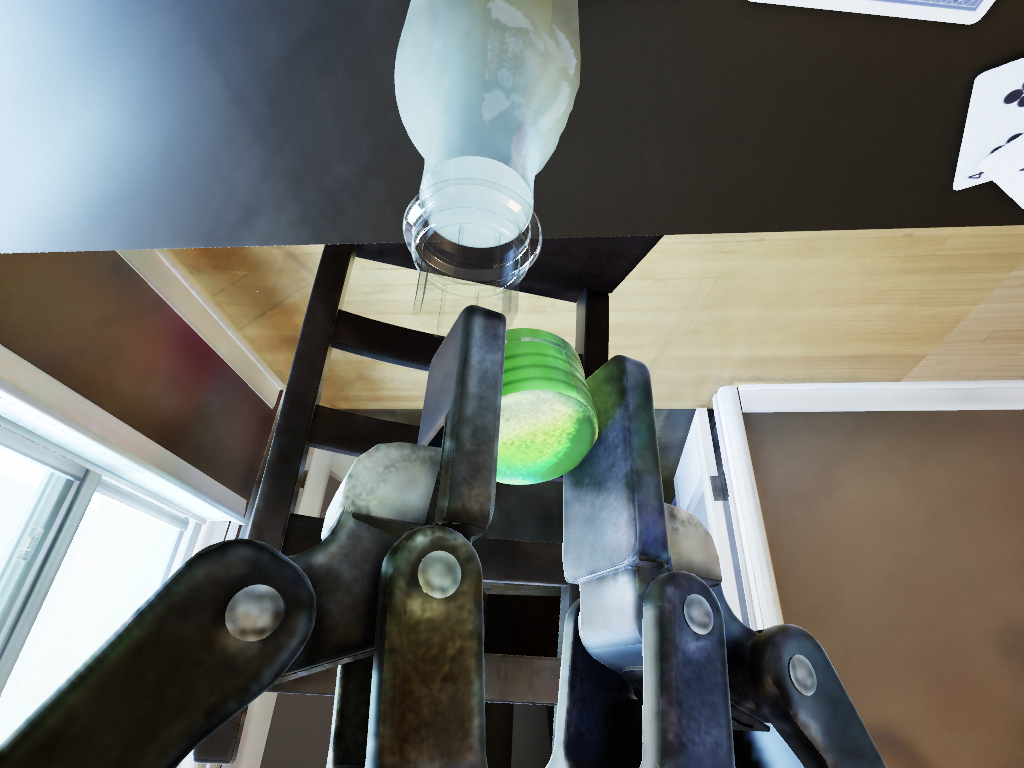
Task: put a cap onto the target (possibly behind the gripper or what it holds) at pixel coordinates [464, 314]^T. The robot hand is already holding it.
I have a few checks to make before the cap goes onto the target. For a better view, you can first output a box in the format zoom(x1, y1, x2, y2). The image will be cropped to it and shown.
zoom(370, 240, 740, 610)
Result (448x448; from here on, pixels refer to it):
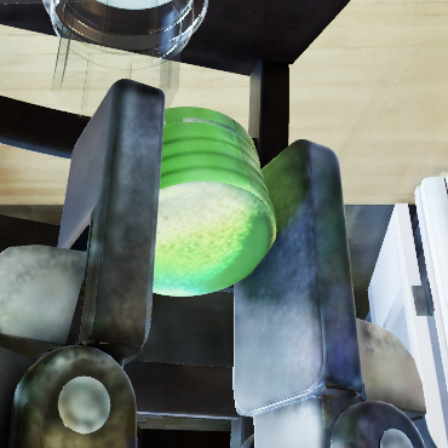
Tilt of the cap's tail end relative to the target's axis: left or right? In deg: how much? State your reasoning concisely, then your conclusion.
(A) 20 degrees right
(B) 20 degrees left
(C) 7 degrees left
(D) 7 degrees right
Leading end at [179, 167]
10 mm back along its center line: [187, 210]
If it were straight, that would be at [177, 221]
The difference has a component of 8.0 px right
At about 6.37 px/mm, that's 8.0 / 6.37 = 1.3 mm
Its tail end leans asin(1.3 / 10) = 7° that way, so its leading end points left
=> D
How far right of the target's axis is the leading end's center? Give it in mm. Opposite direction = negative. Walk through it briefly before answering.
Leading end at [179, 167], target at [114, 90]
Gap along the axis ≈ 7.8 mm
Pushed straight on, it lands at [181, 128]
Its miss has a component of 69.3 px right
Scale that way ≈ 6.03 px/mm
Offset = 69.3 / 6.03 = 11.5 mm
=> 11.5
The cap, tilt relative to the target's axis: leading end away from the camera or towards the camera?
away
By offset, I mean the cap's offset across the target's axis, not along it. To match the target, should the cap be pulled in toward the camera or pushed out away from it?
Pulled in
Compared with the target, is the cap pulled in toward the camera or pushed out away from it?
Pushed out
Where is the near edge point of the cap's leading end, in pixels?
[183, 104]
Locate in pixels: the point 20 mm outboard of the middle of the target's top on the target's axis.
[102, 200]
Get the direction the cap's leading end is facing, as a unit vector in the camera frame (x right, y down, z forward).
[-0.11, -0.67, 0.74]
